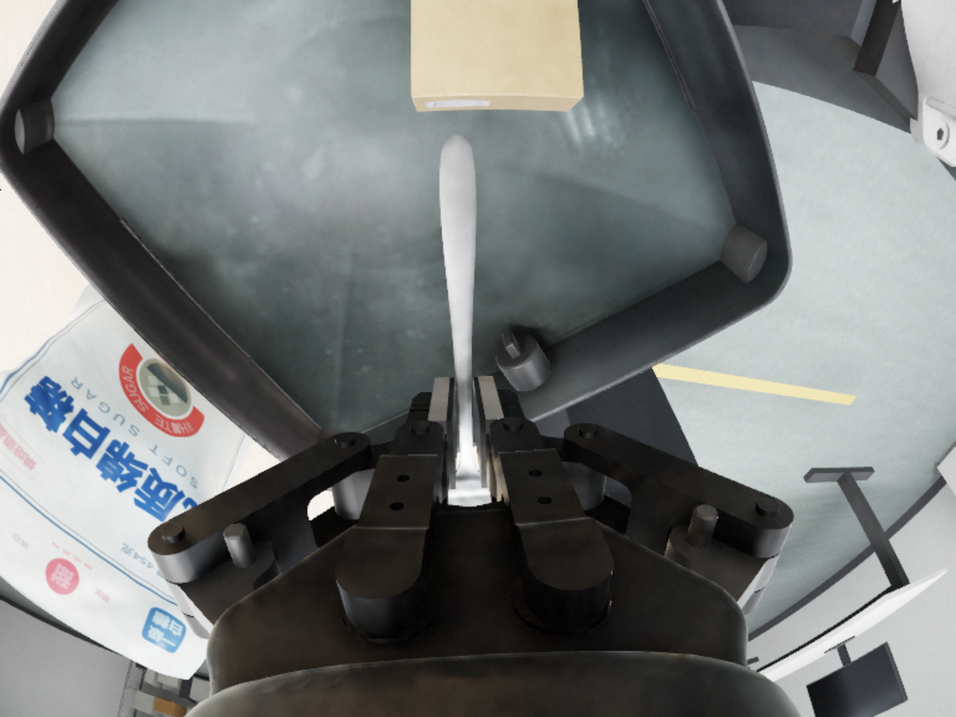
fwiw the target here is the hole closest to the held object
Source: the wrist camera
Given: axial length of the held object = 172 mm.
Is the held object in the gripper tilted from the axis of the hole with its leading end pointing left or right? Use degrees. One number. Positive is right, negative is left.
0

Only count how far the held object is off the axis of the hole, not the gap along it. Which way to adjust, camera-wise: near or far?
Near.

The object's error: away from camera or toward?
Away from the camera.

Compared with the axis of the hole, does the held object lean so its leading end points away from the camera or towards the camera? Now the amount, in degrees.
Towards, 5 deg

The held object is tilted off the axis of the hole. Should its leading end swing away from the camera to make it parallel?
Yes

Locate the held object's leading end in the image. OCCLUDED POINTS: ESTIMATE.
(456, 135)

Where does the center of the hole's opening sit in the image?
(458, 103)

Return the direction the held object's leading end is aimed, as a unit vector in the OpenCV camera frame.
[-0.02, -0.93, -0.37]

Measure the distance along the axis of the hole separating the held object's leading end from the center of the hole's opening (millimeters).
9.1 mm

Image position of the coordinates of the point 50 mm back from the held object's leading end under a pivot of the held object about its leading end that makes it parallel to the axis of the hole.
(461, 298)

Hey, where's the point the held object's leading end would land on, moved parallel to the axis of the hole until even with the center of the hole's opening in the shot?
(455, 106)
